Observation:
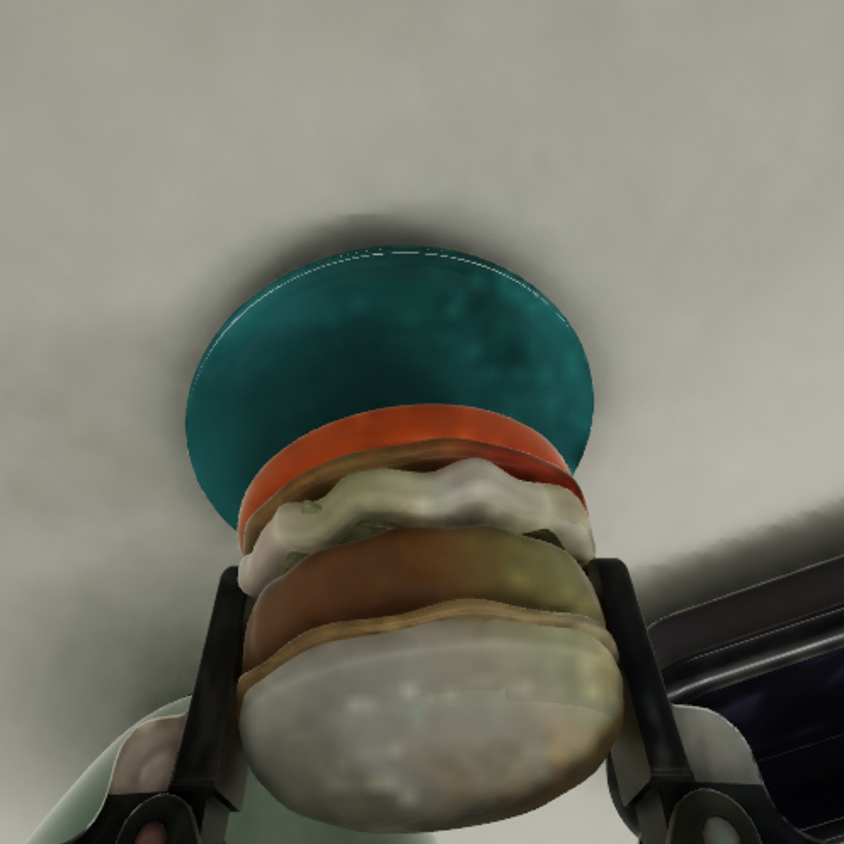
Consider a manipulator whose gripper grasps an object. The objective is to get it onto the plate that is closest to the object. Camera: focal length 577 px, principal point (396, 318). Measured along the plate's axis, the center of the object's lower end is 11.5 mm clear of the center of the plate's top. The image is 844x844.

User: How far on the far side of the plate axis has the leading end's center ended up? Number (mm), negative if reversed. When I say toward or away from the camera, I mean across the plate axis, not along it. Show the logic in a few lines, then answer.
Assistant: Leading end at (406, 501), plate at (395, 440)
Gap along the axis ≈ 11.5 mm
Pushed straight on, it lands at (401, 469)
Its miss has a component of 30.2 px away from the camera
Scale that way ≈ 3.07 px/mm
Offset = 30.2 / 3.07 = 9.8 mm
=> +9.8
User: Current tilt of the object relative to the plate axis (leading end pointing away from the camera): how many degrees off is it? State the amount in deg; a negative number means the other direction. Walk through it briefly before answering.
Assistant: Leading end at (406, 501)
50 mm back along its center line: (438, 754)
If it were straight, that would be at (436, 723)
The difference has a component of 41.1 px away from the camera
At about 3.29 px/mm, that's 41.1 / 3.29 = 12.5 mm
Its back end leans asin(12.5 / 50) = 14° that way, so its leading end points towards the camera
=> -14
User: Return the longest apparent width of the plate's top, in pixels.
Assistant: 410 px
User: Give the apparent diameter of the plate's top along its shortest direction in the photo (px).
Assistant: 328 px
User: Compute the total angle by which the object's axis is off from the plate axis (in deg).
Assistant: 14°
